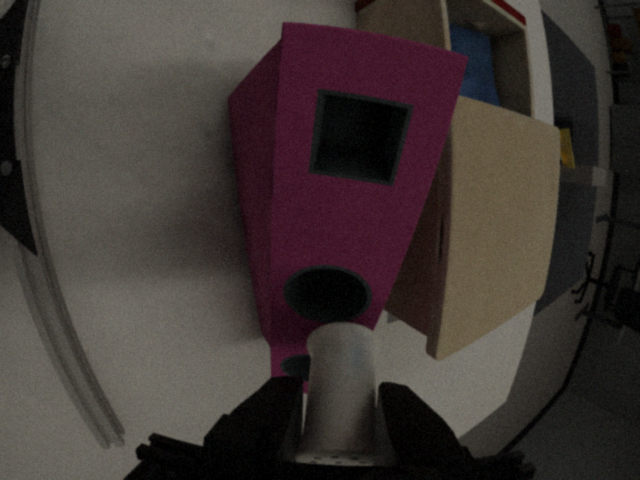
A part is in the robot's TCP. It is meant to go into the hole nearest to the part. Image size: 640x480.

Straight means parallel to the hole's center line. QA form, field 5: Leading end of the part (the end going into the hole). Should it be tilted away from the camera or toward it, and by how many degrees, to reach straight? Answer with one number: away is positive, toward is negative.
-3°
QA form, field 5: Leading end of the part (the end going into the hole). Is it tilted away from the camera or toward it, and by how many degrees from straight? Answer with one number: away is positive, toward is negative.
3°
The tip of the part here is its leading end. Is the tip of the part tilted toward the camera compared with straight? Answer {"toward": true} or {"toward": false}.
{"toward": false}
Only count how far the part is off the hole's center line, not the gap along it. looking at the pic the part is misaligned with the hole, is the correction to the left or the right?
to the left
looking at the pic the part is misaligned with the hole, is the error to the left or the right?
to the right
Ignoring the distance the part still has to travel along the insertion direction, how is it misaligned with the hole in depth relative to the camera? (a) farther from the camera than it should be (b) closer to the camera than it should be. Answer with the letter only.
a
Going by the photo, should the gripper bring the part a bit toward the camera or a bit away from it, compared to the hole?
A bit toward the camera, 18.2 mm.
